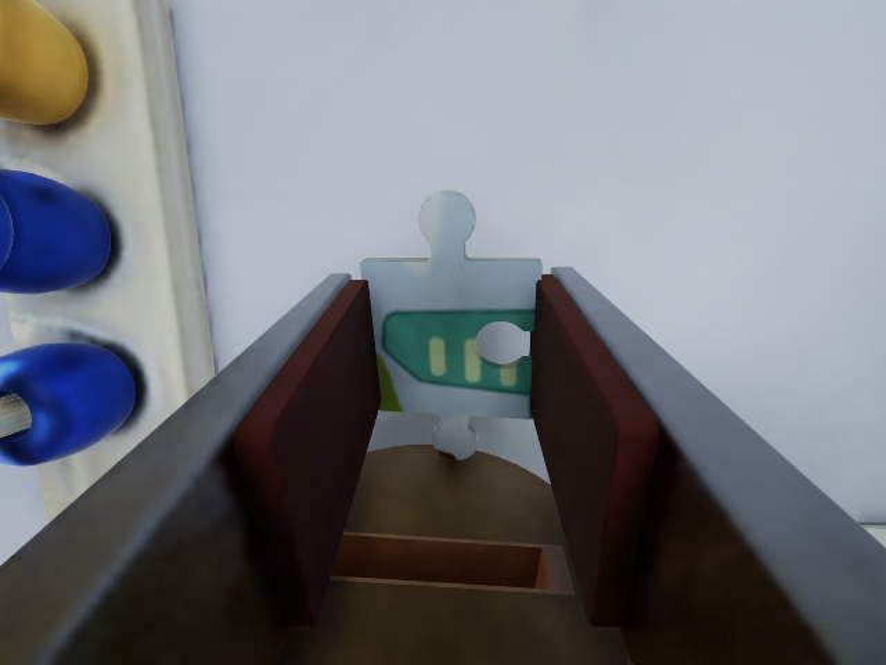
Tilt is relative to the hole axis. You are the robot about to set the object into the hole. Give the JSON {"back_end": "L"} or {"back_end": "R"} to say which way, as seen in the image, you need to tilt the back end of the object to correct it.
{"back_end": "R"}
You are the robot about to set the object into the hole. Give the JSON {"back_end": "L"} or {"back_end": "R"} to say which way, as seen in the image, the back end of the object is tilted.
{"back_end": "L"}
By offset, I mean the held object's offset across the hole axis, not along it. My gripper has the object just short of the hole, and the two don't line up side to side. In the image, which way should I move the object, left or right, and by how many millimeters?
Left, 3.0 mm
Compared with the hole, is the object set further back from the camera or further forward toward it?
Further back
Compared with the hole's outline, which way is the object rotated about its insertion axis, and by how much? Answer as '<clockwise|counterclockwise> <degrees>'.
clockwise 7
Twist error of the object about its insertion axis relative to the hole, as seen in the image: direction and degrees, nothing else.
clockwise 7°
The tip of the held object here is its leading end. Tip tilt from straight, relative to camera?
2° away from the camera.
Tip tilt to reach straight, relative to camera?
2° toward the camera.
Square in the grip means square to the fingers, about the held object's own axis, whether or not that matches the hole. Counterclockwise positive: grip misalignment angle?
-7°
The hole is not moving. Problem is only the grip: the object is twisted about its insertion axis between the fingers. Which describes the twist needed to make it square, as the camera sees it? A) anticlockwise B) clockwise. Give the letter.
A
